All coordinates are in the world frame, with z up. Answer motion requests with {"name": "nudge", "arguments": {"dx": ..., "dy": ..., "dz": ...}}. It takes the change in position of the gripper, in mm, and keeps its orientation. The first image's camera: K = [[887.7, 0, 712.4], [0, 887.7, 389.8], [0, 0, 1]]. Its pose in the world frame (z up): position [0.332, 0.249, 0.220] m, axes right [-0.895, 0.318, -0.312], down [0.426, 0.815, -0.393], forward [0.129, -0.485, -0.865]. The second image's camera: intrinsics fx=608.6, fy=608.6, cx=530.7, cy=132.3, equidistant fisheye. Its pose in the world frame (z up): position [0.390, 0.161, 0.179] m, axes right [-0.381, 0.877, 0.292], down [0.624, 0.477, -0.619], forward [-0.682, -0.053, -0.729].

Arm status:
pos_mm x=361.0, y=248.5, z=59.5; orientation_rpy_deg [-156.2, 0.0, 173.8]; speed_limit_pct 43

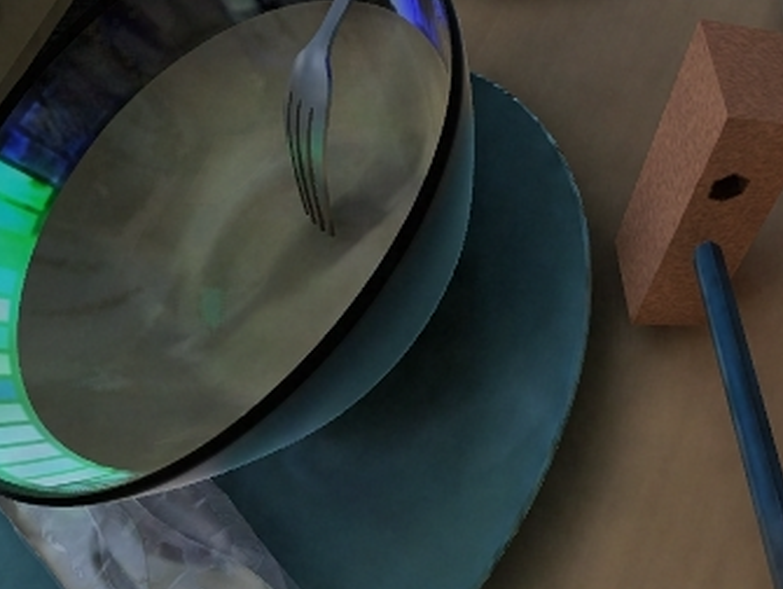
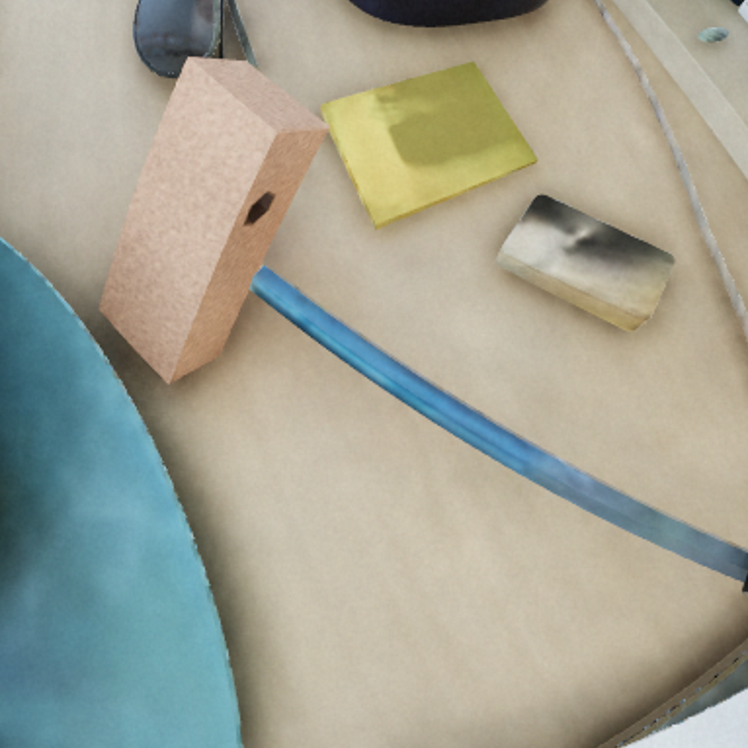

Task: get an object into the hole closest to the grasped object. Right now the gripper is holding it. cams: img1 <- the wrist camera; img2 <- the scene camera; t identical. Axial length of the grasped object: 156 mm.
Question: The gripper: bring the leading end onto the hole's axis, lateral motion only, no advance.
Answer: {"name": "nudge", "arguments": {"dx": -10.3, "dy": 1.3, "dz": 7.5}}
